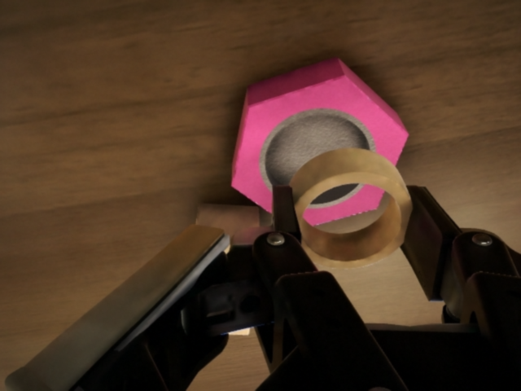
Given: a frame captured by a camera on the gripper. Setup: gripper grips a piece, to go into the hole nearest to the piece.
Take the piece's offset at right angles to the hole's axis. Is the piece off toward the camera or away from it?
toward
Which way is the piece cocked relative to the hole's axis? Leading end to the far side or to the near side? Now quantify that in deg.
0°
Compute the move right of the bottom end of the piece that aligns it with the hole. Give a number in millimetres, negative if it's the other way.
-6.3
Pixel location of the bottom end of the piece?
(343, 197)
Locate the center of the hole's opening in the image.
(317, 161)
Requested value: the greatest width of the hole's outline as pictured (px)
106
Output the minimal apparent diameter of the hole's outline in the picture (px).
89
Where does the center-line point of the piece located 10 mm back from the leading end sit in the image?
(348, 215)
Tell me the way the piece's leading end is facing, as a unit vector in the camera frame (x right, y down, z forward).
[-0.01, -0.59, 0.81]
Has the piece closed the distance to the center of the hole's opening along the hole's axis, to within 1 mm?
no
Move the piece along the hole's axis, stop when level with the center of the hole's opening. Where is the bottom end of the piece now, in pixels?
(330, 150)
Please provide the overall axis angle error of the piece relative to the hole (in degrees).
1
